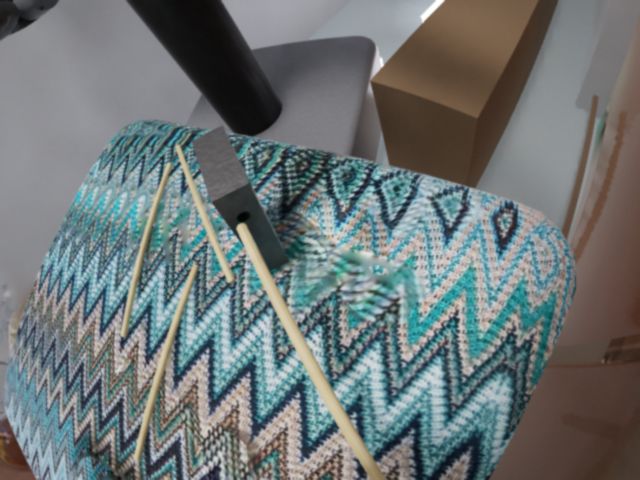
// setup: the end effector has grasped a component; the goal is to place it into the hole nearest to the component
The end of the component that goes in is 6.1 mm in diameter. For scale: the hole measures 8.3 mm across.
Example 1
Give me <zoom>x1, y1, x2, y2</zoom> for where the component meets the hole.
<zoom>180, 180, 280, 280</zoom>
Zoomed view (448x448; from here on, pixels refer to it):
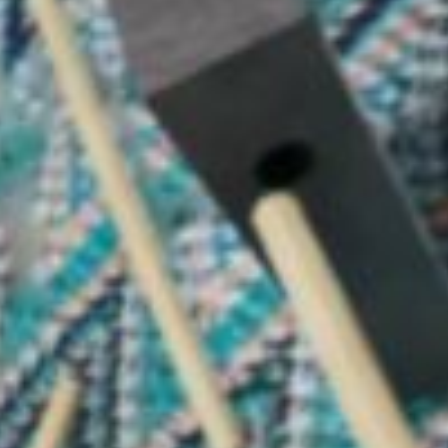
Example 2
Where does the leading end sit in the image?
[271, 202]
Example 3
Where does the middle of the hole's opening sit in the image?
[285, 165]
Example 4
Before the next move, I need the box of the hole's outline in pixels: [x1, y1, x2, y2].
[254, 143, 316, 188]
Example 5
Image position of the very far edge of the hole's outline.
[292, 184]
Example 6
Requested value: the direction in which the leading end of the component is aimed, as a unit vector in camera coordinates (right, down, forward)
[-0.47, -0.83, 0.30]
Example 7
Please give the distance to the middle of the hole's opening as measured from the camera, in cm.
18.7 cm
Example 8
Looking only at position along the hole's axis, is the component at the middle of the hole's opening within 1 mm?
No
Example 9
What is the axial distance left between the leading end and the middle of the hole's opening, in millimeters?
6.1 mm
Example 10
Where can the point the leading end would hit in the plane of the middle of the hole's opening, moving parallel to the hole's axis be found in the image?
[256, 166]
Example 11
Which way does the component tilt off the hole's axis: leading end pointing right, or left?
Left
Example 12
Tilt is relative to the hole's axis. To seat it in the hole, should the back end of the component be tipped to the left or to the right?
left
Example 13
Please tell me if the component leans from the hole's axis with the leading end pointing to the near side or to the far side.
Near side
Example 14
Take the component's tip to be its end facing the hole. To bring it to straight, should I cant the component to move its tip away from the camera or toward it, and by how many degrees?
Tip away from the camera, 10°
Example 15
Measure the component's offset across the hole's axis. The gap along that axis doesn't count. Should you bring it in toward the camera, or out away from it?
Out away from it
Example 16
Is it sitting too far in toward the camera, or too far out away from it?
Too far in toward the camera
